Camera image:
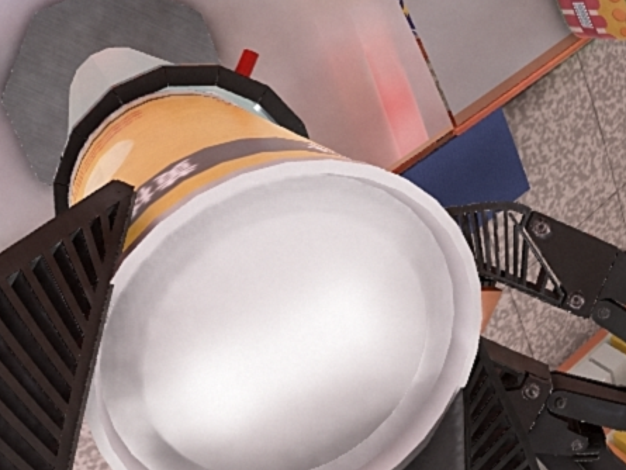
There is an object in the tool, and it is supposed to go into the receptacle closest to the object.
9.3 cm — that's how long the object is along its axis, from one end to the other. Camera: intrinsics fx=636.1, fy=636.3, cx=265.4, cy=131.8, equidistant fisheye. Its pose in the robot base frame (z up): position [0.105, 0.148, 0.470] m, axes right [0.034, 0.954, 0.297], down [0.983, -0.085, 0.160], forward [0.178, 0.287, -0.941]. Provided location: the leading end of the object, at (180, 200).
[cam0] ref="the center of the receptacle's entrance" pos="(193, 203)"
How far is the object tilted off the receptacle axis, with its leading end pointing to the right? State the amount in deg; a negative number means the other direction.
-1
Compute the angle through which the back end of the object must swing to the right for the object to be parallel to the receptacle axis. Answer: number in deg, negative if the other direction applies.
-1
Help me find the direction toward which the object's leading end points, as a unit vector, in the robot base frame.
[0.00, -0.01, -1.00]
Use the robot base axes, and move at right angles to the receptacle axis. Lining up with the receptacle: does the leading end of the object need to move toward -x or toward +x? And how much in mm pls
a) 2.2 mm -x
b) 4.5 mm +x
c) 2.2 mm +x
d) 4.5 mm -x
c
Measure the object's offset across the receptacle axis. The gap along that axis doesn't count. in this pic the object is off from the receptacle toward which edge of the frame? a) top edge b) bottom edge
a
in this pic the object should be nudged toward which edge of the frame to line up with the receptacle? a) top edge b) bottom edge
b
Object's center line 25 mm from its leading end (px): (199, 228)
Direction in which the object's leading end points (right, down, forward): [-0.31, -0.16, 0.94]
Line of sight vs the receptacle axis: 19°
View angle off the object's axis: 19°
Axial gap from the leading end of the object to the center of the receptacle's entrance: 3.5 mm
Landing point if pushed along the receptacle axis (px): (178, 197)
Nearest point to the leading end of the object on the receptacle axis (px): (195, 206)
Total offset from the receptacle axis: 4.7 mm
